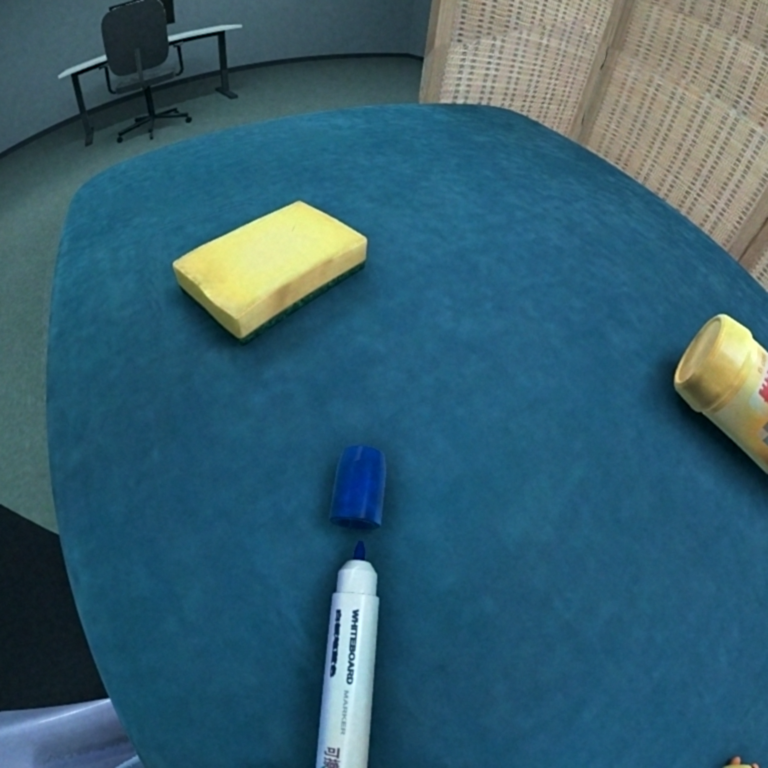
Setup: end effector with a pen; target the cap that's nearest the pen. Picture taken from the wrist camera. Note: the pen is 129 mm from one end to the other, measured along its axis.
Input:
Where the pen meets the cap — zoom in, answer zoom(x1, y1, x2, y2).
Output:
zoom(310, 490, 450, 630)
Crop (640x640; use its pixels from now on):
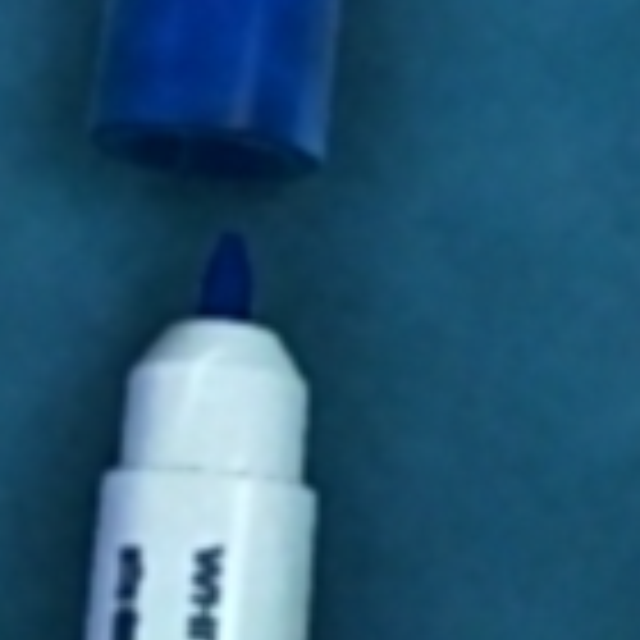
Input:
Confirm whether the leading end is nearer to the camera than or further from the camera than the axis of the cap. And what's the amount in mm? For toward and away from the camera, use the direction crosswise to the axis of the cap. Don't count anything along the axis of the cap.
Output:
4.3 mm nearer
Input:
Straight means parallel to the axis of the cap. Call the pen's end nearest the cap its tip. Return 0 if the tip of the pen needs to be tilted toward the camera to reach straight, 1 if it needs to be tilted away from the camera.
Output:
0
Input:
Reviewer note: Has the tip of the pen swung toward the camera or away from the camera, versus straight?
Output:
The tip has swung 6° away from the camera.
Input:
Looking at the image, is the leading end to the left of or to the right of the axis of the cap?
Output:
Right
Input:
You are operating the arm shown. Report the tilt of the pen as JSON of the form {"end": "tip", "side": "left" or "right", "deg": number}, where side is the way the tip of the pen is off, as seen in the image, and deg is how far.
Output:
{"end": "tip", "side": "left", "deg": 2}
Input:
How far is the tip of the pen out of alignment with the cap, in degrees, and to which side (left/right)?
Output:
2 degrees, left
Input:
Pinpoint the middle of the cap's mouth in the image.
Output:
[203, 157]
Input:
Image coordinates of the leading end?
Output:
[231, 235]
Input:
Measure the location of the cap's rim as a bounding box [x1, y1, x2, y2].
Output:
[119, 134, 288, 178]
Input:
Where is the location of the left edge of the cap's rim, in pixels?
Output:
[119, 145]
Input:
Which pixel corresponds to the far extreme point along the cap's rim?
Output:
[202, 175]
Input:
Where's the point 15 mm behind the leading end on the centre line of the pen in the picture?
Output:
[215, 421]
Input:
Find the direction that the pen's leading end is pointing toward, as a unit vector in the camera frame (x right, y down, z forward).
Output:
[0.06, -0.76, 0.65]
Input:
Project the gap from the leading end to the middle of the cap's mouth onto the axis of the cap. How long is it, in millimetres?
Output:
7.1 mm
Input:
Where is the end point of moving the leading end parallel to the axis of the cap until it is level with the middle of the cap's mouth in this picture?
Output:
[242, 149]
